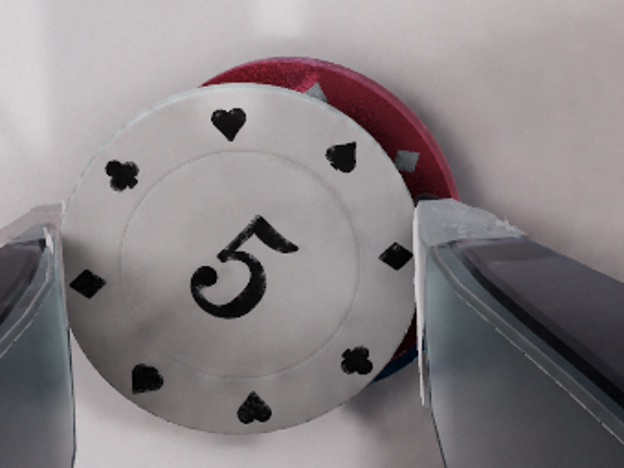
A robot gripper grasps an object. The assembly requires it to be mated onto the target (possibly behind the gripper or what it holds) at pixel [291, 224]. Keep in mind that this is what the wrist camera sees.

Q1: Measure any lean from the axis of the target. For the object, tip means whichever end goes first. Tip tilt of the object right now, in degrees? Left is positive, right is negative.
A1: +23°
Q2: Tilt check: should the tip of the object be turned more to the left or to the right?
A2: right
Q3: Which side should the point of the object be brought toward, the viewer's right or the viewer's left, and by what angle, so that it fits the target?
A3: The viewer's right, 23°
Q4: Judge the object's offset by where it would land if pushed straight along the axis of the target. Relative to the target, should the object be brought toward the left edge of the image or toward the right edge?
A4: It should be brought toward the right edge.
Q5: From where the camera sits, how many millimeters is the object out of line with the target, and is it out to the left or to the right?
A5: 2 mm, to the left
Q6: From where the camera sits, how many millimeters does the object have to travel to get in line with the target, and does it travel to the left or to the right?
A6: 2 mm, to the right
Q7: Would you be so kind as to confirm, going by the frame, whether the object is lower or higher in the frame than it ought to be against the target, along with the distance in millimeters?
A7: Lower, 1 mm
